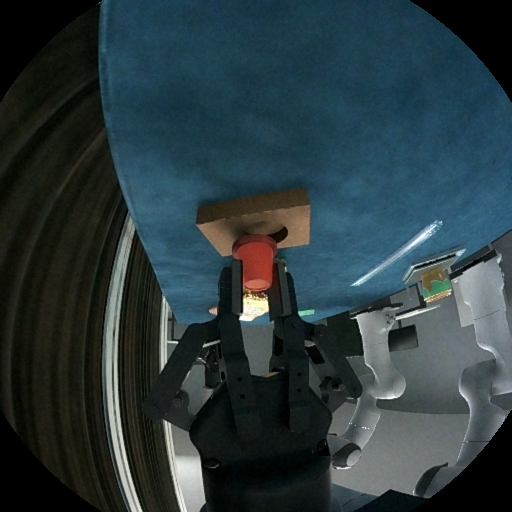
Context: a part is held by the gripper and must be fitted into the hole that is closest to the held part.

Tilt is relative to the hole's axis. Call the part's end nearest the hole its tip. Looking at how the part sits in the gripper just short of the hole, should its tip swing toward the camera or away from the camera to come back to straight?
Its tip should swing 6° toward the camera.
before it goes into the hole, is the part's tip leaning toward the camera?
no
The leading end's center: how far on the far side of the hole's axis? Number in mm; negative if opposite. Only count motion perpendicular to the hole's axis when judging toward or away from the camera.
2.7
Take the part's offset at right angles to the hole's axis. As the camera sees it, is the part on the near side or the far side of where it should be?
the far side
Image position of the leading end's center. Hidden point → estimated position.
(254, 247)
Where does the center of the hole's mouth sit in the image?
(264, 235)
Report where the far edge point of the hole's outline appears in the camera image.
(264, 246)
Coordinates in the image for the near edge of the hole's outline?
(264, 221)
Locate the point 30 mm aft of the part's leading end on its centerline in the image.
(256, 284)
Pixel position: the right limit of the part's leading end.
(276, 245)
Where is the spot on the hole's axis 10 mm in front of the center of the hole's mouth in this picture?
(265, 246)
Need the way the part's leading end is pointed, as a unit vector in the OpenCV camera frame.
[-0.06, -0.85, 0.52]
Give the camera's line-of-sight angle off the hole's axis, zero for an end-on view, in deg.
59°
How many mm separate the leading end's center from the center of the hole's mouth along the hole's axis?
8.3 mm
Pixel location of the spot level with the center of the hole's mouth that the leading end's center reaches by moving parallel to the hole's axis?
(253, 237)
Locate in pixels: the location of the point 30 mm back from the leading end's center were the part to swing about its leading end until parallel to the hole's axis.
(256, 286)
